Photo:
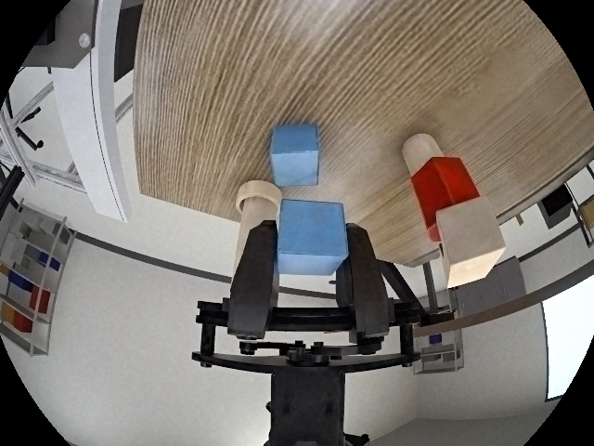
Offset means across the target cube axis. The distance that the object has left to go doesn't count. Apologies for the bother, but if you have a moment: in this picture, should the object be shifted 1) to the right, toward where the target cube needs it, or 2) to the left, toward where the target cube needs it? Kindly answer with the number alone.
2

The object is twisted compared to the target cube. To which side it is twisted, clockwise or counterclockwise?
Clockwise

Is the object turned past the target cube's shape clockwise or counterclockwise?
clockwise

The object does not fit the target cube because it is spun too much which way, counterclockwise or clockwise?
clockwise

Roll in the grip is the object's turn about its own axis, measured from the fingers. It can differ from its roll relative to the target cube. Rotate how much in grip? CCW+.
+7°
